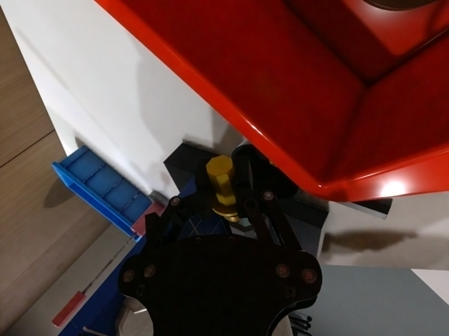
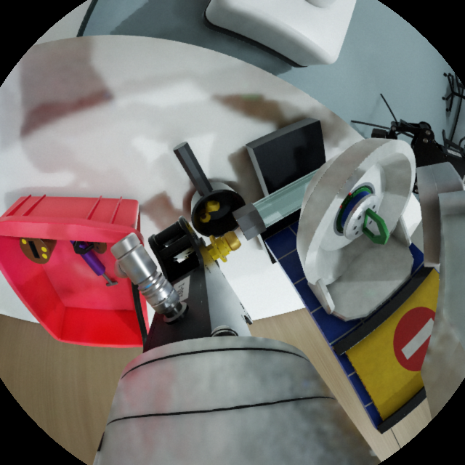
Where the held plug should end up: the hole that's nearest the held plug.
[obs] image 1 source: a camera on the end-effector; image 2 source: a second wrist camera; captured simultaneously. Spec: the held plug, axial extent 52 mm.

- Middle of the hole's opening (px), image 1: [246, 213]
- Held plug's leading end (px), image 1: [235, 212]
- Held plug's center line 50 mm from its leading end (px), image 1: [220, 167]
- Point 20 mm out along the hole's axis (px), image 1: [242, 197]
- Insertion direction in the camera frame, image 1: [0.20, 0.67, 0.72]
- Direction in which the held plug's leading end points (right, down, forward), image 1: [0.21, 0.65, 0.73]
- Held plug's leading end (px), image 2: [237, 237]
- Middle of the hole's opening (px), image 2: [239, 226]
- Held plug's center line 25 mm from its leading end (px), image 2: [214, 251]
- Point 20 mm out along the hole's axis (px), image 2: [220, 237]
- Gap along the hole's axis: 6.4 mm
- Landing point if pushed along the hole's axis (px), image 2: [243, 234]
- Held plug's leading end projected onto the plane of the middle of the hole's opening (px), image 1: [237, 217]
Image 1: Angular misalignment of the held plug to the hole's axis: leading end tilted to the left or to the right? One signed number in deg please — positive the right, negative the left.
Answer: +1
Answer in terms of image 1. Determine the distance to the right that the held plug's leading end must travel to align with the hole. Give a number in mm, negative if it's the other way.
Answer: +7.7
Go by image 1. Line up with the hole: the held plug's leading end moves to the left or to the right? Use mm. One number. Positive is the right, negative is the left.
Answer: +7.7
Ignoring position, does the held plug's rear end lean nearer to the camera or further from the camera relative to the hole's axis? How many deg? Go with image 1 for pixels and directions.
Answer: Nearer, 1°
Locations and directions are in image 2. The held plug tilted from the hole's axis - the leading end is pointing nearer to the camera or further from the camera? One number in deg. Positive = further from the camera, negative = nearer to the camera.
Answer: +1
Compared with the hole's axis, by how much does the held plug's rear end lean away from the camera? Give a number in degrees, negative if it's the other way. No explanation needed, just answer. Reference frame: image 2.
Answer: -1
